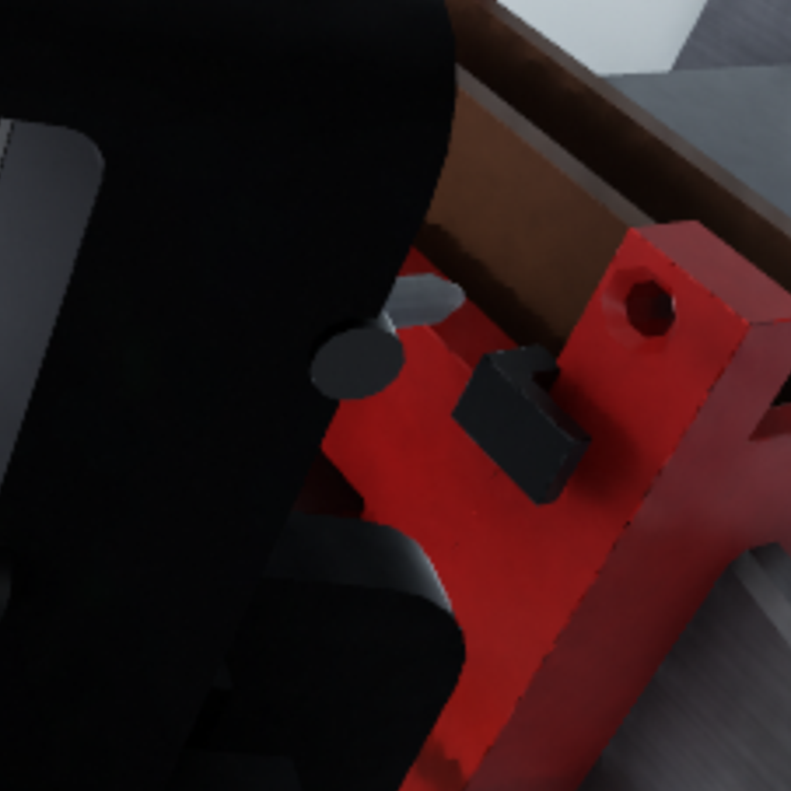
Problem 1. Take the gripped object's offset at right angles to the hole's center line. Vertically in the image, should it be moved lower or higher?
Lower
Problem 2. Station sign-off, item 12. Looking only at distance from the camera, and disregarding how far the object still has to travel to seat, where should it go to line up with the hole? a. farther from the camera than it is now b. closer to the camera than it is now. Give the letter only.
a
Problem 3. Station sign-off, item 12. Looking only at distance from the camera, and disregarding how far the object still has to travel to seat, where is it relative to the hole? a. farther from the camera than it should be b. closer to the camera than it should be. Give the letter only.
b
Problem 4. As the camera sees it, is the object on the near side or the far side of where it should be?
the near side
